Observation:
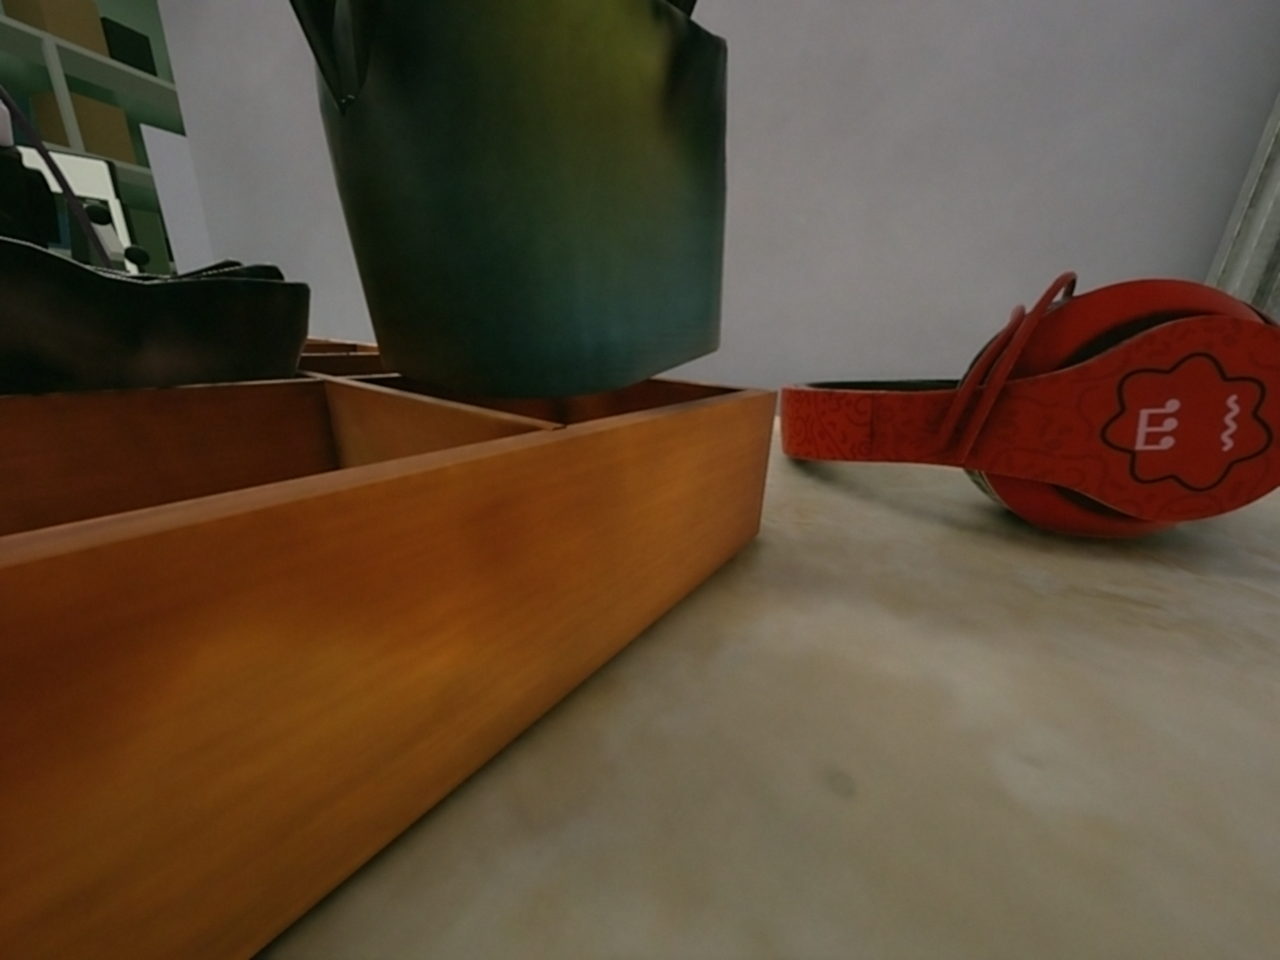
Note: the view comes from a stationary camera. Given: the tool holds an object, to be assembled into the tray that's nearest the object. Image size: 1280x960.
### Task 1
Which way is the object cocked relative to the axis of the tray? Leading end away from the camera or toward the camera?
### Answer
away
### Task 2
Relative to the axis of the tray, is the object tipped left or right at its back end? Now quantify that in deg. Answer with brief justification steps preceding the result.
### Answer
Leading end at (559, 352)
50 mm back along its center line: (537, 133)
If it were straight, that would be at (557, 143)
The difference has a component of 19.4 px left
At about 4.28 px/mm, that's 19.4 / 4.28 = 4.5 mm
Its back end leans asin(4.5 / 50) = 5° that way, so its leading end points right
Answer: left, 5°
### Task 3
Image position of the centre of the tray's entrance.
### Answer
(558, 385)
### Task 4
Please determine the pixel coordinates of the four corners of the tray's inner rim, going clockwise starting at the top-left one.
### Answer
(338, 379), (558, 367), (749, 390), (558, 427)
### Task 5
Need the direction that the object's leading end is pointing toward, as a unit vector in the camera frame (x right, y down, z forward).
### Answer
[0.02, 0.89, 0.45]
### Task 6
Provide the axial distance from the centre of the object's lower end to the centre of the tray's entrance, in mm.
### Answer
9.0 mm
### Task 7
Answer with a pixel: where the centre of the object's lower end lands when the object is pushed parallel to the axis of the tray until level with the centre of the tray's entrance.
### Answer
(559, 384)
